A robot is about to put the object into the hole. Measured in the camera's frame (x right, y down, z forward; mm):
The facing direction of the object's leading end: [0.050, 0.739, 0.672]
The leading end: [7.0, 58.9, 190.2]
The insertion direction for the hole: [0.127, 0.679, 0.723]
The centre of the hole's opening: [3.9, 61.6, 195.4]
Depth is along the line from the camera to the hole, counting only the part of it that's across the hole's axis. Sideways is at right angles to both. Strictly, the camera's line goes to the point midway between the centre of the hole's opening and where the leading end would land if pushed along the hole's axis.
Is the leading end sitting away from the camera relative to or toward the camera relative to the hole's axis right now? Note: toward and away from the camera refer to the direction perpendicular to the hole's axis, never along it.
toward

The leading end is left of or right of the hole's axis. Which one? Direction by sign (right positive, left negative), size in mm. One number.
+3.4

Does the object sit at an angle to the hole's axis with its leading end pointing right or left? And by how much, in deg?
5 deg left

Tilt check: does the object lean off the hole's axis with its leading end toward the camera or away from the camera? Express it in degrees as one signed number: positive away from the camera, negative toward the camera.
-4
